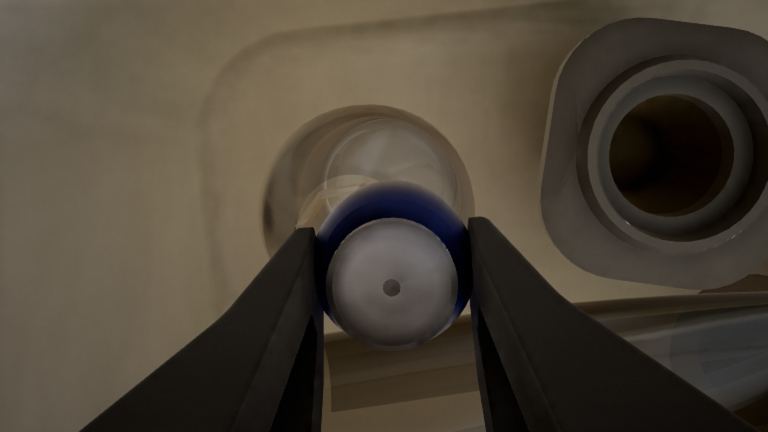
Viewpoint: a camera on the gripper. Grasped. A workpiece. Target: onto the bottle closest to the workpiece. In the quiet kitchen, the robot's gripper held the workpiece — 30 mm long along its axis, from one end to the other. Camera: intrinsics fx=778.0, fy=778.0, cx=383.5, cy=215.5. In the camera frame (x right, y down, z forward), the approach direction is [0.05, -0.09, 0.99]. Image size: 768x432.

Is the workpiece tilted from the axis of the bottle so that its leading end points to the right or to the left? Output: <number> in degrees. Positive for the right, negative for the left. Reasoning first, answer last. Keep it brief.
Leading end at (394, 254)
30 mm back along its center line: (391, 287)
If it were straight, that would be at (385, 286)
The difference has a component of 6.0 px to the right
At about 7.26 px/mm, that's 6.0 / 7.26 = 0.8 mm
Its tail end leans asin(0.8 / 30) = 2° that way, so its leading end points to the left
Answer: -2

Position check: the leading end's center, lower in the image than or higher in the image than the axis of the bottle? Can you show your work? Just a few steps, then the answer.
Leading end at (394, 254), bottle at (347, 237)
Gap along the axis ≈ 18.1 mm
Pushed straight on, it lands at (397, 241)
Its miss has a component of 3.9 px toward the bottom of the picture
Scale that way ≈ 4.98 px/mm
Offset = 3.9 / 4.98 = 0.8 mm
Answer: Lower

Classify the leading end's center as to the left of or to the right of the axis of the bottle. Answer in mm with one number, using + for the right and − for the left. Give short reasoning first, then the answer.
Leading end at (394, 254), bottle at (347, 237)
Gap along the axis ≈ 18.1 mm
Pushed straight on, it lands at (397, 241)
Its miss has a component of 50.4 px to the right
Scale that way ≈ 5.01 px/mm
Offset = 50.4 / 5.01 = 10.1 mm
Answer: +10.1
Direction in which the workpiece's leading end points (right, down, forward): [0.02, -0.10, 0.99]
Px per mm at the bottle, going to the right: 5.0
